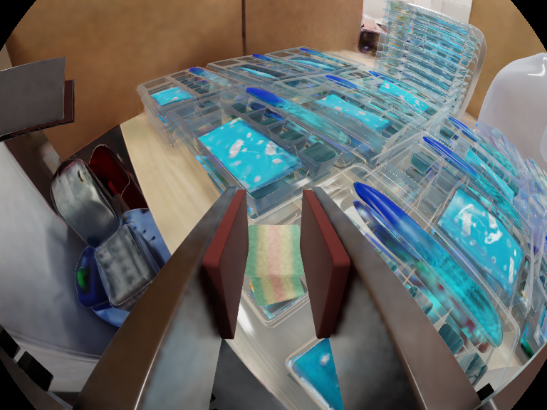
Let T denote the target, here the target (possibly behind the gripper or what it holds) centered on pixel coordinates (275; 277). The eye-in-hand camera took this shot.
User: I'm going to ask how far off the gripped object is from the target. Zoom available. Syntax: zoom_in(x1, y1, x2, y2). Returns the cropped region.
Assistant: zoom_in(190, 210, 320, 340)
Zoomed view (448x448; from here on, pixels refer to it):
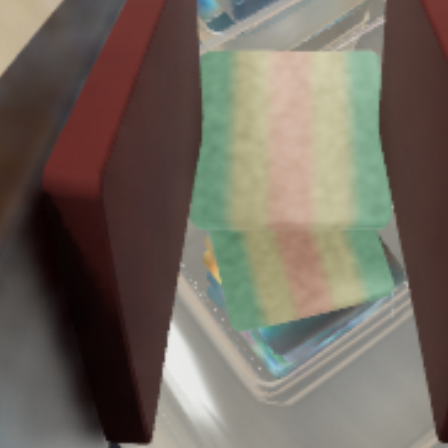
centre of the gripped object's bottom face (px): [290, 142]
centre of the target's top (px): [293, 232]
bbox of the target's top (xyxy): [196, 141, 398, 331]
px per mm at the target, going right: 7.9
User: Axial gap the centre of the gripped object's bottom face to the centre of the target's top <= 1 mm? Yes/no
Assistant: no
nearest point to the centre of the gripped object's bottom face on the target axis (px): [295, 182]
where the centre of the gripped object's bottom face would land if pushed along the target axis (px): [289, 197]
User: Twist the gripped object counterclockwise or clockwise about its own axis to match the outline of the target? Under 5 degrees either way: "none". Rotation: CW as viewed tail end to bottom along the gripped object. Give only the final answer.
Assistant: counterclockwise
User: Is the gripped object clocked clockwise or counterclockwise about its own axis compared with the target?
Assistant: clockwise
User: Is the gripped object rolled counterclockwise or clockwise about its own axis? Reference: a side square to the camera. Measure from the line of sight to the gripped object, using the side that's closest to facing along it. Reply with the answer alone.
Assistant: counterclockwise
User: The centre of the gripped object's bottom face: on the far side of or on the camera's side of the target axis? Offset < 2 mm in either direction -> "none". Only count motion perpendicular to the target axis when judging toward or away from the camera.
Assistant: far side
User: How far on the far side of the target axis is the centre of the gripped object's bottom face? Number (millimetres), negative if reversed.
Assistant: 5
